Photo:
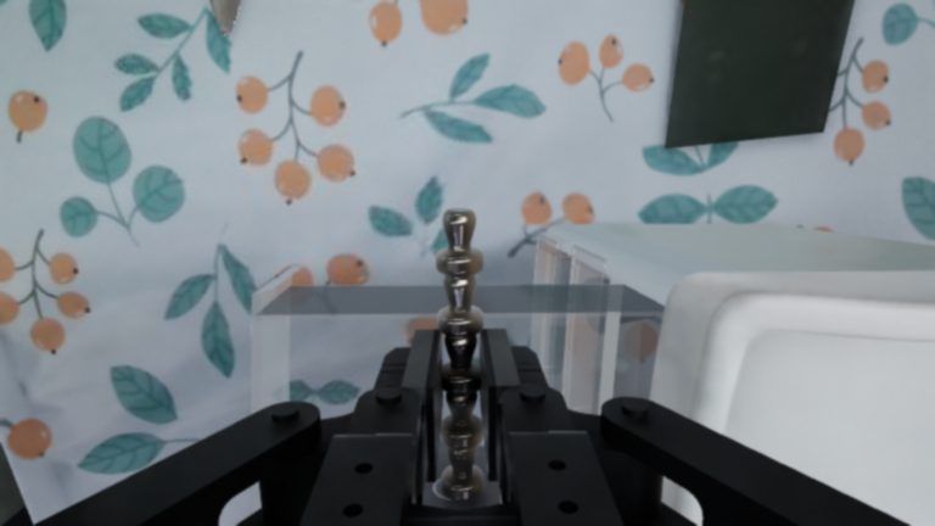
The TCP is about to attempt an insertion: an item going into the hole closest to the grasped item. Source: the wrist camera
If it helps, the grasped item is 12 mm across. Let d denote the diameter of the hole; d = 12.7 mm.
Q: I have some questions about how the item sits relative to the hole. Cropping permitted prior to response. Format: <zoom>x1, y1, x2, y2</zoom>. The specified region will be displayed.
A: <zoom>360, 276, 610, 526</zoom>
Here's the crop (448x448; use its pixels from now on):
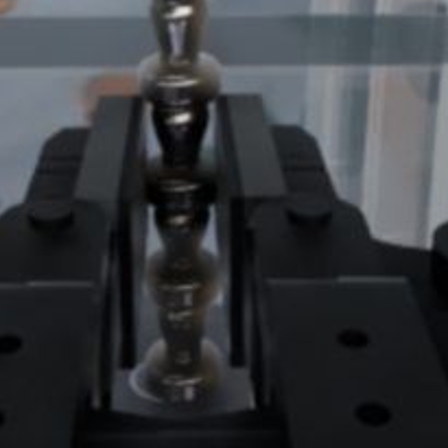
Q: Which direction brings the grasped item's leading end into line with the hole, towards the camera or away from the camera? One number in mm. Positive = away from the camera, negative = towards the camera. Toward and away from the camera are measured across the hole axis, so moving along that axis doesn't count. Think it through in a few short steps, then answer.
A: Leading end at (183, 384), hole at (174, 377)
Gap along the axis ≈ 1.8 mm
Pushed straight in, it lands at (183, 395)
Its miss has a component of 17.8 px towards the camera
Scale that way ≈ 3.4 px/mm
Offset = 17.8 / 3.4 = 5.2 mm
=> 5.2
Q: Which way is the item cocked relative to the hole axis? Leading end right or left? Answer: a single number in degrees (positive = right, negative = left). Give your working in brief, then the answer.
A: Leading end at (183, 384)
50 mm back along its center line: (179, 78)
If it were straight, that would be at (180, 69)
The difference has a component of 0.9 px left
At about 6.88 px/mm, that's 0.9 / 6.88 = 0.1 mm
Its back end leans asin(0.1 / 50) = 0° that way
=> 0
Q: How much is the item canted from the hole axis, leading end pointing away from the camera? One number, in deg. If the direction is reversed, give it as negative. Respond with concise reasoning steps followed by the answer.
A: Leading end at (183, 384)
50 mm back along its center line: (179, 78)
If it were straight, that would be at (180, 69)
The difference has a component of 8.2 px towards the camera
At about 1.65 px/mm, that's 8.2 / 1.65 = 5.0 mm
Its back end leans asin(5.0 / 50) = 6° that way, so its leading end points away from the camera
=> 6
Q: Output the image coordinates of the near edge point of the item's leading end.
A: (184, 409)
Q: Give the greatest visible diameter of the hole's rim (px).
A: 79 px
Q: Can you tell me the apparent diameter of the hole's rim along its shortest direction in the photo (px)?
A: 42 px
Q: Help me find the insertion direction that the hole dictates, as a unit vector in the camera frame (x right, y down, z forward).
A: [0.01, 0.99, 0.15]
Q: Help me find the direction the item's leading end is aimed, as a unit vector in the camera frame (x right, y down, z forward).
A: [0.01, 0.97, 0.24]
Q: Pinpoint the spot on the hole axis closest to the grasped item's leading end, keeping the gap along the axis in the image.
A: (173, 367)
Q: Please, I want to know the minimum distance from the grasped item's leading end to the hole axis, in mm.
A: 5.5 mm
